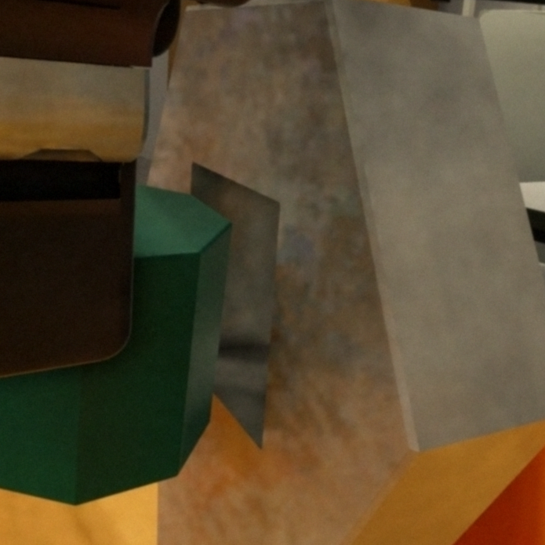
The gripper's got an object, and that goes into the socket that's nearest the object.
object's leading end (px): x=201, y=308
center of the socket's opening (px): x=223, y=291
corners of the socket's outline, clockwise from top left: x=191, y=161, x=280, y=202, x=261, y=451, x=182, y=355
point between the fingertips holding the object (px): x=10, y=313
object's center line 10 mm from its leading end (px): x=146, y=316
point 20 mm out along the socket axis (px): x=108, y=301
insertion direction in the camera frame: [0.84, -0.03, 0.53]
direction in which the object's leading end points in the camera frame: [0.78, -0.06, 0.63]
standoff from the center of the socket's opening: 3.9 mm
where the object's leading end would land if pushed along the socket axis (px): x=222, y=306
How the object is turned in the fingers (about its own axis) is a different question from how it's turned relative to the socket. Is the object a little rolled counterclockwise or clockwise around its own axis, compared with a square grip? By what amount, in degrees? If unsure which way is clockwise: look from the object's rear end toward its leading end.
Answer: clockwise, 6 deg
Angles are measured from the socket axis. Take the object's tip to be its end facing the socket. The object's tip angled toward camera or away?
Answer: away
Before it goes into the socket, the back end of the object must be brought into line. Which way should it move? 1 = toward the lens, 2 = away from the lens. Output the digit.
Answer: 2
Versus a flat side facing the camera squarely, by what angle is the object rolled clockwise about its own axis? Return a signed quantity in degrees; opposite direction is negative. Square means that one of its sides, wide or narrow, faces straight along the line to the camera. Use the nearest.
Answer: 28
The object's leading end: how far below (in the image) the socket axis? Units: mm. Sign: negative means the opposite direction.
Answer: 2.6
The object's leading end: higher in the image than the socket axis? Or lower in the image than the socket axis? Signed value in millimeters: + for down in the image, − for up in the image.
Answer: 2.6
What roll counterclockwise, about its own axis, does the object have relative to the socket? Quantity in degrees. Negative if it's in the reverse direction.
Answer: -6
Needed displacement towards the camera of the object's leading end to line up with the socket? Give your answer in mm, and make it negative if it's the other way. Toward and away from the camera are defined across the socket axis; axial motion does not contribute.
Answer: 1.2
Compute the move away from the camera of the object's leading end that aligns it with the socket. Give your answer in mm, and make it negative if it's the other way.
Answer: -1.2
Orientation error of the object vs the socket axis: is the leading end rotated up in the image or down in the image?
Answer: up
